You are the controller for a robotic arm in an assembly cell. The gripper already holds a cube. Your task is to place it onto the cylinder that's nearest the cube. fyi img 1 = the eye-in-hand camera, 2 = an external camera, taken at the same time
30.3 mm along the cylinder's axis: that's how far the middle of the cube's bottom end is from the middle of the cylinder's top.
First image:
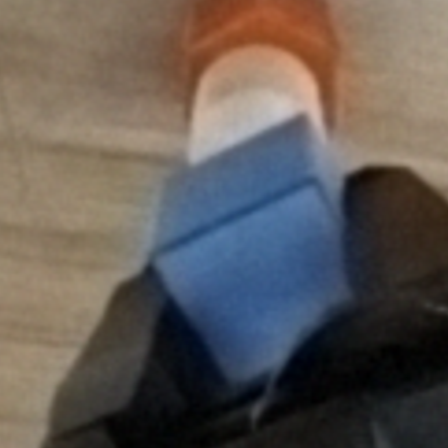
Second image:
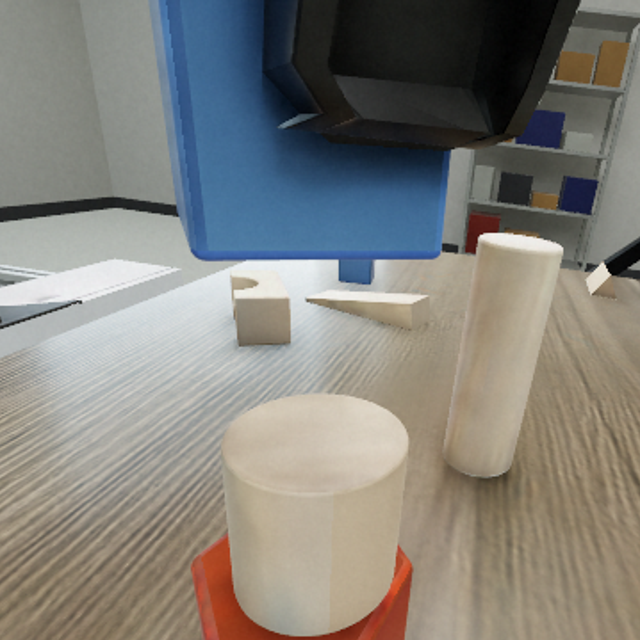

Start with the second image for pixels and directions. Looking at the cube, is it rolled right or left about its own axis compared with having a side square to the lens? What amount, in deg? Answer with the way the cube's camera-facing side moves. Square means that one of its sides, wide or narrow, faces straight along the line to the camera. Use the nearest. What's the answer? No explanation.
Right, 14 degrees
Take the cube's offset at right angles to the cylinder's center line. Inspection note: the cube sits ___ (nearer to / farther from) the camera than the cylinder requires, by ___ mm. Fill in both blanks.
Farther from, 2.1 mm
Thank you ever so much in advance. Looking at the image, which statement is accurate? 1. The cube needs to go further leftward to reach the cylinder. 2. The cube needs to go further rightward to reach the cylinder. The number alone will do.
2
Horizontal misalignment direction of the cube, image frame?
left
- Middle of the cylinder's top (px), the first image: (257, 155)
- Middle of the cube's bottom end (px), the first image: (267, 208)
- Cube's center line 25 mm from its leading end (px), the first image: (270, 276)
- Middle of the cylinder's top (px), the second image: (319, 434)
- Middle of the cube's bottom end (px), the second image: (300, 236)
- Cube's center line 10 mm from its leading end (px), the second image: (298, 154)
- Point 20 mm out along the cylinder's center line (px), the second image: (319, 314)
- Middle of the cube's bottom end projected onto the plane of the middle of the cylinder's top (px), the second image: (303, 427)
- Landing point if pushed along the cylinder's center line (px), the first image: (264, 143)
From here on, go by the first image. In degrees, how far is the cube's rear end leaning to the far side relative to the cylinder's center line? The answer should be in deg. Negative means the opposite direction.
-1
